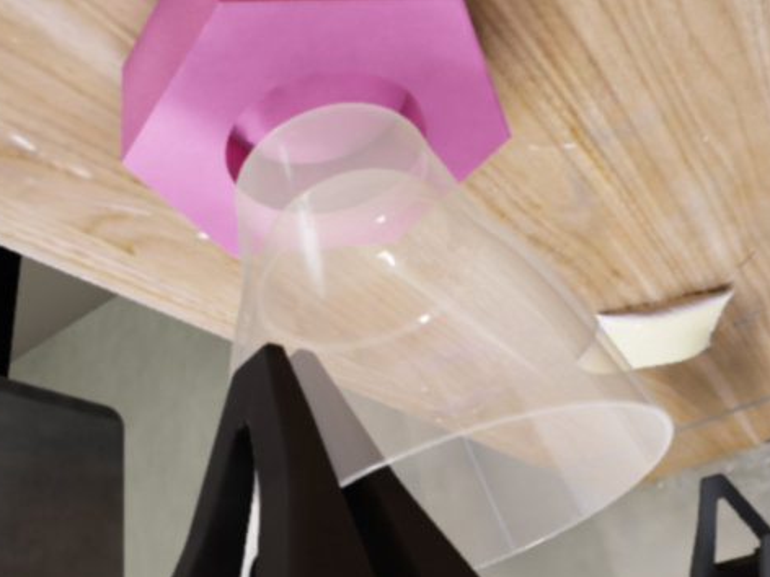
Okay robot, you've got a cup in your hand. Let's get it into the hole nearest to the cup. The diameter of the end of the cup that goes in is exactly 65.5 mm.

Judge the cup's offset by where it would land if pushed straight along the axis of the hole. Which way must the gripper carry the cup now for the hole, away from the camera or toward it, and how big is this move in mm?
Away from the camera, 5.6 mm.

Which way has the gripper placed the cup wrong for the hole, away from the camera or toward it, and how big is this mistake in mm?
Toward the camera, 5.6 mm.

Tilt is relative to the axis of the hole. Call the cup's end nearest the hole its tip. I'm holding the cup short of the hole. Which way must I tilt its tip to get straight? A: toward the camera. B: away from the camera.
A

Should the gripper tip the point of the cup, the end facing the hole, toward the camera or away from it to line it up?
Toward the camera

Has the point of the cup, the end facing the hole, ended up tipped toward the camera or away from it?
Away from it

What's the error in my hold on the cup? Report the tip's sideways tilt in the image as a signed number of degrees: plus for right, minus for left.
-6°

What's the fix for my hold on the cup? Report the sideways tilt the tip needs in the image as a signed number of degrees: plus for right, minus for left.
6°

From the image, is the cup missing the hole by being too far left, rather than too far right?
Yes
